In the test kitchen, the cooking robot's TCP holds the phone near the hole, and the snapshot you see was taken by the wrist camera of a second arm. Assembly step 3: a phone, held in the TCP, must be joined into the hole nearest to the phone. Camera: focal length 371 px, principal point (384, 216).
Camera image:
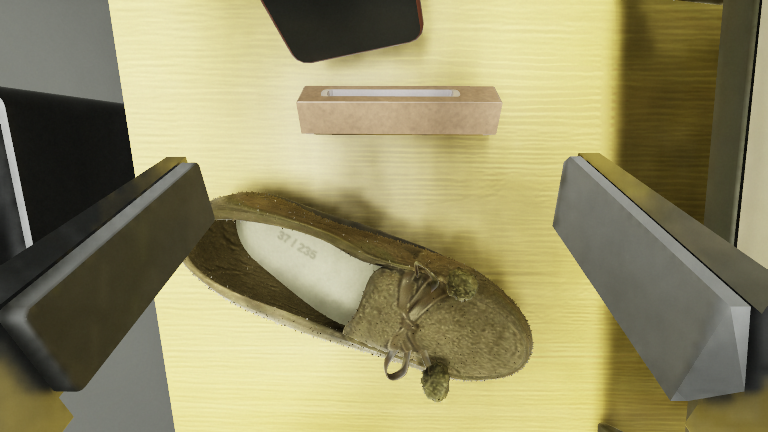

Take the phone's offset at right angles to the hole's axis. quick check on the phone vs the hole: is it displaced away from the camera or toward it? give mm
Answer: away from the camera, 2.9 mm

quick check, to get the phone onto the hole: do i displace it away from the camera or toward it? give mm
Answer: toward the camera, 2.9 mm

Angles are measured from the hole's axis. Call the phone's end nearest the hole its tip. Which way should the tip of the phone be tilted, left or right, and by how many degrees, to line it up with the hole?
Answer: Left, 13.0 degrees

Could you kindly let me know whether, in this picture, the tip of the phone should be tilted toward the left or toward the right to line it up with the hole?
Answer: The tip should be tilted toward the left.

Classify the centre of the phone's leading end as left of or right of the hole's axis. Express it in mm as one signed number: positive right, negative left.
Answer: -17.0

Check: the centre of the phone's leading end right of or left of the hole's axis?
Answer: Left

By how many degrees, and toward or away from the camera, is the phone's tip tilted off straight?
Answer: 25.0 degrees, away from the camera.
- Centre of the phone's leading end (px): (359, 49)
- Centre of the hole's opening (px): (390, 92)
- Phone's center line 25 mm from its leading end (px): (345, 9)
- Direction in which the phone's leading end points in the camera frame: [0.22, 0.39, 0.89]
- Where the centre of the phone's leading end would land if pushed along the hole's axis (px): (361, 91)
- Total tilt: 28.0°
